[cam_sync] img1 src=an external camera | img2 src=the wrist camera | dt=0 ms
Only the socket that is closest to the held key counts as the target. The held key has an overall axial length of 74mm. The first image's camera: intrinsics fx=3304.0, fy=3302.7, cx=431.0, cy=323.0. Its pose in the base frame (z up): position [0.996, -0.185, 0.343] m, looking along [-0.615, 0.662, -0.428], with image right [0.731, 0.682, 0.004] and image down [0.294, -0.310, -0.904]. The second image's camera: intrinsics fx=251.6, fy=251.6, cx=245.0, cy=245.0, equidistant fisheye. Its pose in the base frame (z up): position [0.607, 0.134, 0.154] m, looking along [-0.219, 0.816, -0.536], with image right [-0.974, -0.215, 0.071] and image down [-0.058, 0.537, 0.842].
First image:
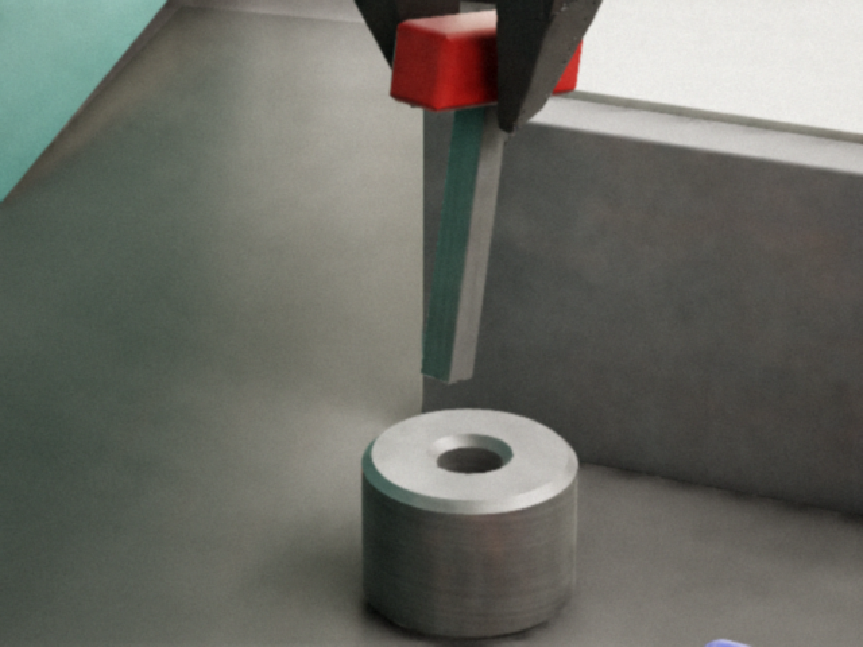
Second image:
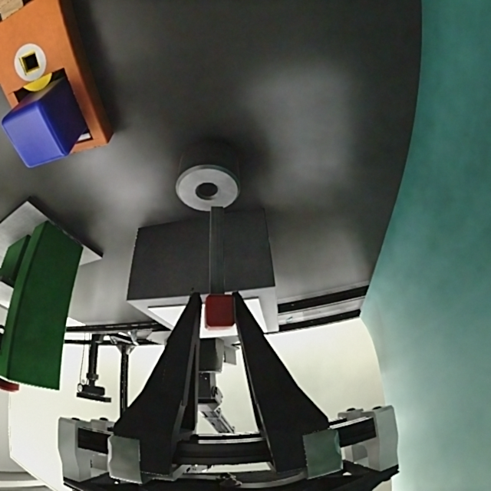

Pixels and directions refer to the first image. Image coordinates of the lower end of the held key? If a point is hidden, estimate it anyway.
[446, 376]
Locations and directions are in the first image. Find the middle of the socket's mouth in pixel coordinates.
[469, 453]
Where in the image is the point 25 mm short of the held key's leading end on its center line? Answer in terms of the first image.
[461, 257]
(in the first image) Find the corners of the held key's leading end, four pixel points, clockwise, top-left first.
[418, 374], [443, 368], [473, 379], [449, 385]
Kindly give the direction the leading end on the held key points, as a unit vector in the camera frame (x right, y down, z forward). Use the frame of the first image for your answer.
[-0.13, 0.95, 0.28]
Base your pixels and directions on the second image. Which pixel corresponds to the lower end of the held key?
[216, 208]
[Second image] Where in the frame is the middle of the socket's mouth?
[208, 191]
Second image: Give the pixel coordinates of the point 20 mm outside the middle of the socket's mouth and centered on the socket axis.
[207, 214]
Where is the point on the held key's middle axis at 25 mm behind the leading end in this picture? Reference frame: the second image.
[216, 245]
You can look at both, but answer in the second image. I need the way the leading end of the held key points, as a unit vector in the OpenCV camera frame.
[-0.04, -0.93, 0.36]
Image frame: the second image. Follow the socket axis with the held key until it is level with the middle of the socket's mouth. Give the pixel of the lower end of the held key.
[216, 191]
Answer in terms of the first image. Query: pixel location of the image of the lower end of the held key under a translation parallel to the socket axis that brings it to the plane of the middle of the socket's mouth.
[445, 445]
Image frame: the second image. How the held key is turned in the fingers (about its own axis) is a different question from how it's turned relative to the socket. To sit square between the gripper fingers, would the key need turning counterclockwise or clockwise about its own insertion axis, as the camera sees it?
Counterclockwise
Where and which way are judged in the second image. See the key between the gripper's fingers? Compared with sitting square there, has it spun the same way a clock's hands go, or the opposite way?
It has spun the same way as a clock's hands, by 7°.
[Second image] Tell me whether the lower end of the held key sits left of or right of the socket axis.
right
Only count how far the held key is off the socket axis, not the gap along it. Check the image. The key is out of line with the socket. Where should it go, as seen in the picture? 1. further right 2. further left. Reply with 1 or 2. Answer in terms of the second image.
2
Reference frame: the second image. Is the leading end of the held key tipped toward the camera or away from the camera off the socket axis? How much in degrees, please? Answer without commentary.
11° toward
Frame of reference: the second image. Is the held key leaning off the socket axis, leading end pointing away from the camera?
no
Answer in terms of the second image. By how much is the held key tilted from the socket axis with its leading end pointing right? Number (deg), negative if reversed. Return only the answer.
0
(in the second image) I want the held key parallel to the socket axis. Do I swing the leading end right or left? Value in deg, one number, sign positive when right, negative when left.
0
